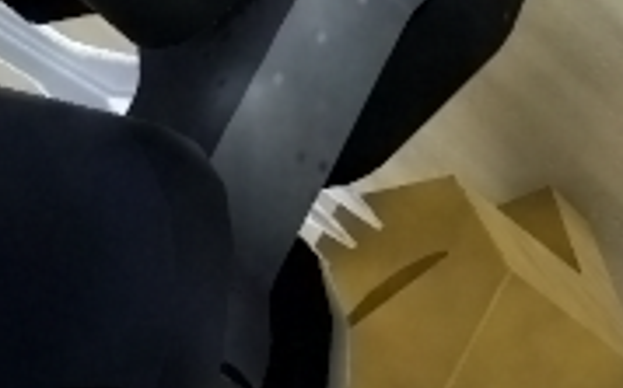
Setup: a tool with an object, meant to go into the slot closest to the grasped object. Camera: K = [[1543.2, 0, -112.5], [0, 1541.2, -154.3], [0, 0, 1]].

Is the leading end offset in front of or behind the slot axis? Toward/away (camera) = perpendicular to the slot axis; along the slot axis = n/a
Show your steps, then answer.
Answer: Leading end at (341, 257), slot at (387, 289)
Gap along the axis ≈ 3.8 mm
Pushed straight in, it lands at (355, 268)
Its miss has a component of 37.9 px away from the viewer
Scale that way ≈ 4.77 px/mm
Offset = 37.9 / 4.77 = 7.9 mm
Answer: behind
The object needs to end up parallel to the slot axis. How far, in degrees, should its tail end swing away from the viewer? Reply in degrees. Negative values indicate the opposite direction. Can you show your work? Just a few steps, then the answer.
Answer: Leading end at (341, 257)
50 mm back along its center line: (144, 120)
If it were straight, that would be at (136, 108)
The difference has a component of 13.2 px toward the viewer
At about 4.03 px/mm, that's 13.2 / 4.03 = 3.3 mm
Its tail end leans asin(3.3 / 50) = 4° that way, so its leading end points away from the viewer
Answer: 4
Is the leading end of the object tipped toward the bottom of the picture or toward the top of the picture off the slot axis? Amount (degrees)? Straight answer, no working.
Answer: 1° up
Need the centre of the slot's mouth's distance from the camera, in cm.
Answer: 26.9 cm
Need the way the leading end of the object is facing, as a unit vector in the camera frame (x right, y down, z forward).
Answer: [0.72, 0.53, 0.45]
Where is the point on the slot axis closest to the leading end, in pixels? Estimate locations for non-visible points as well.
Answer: (372, 278)
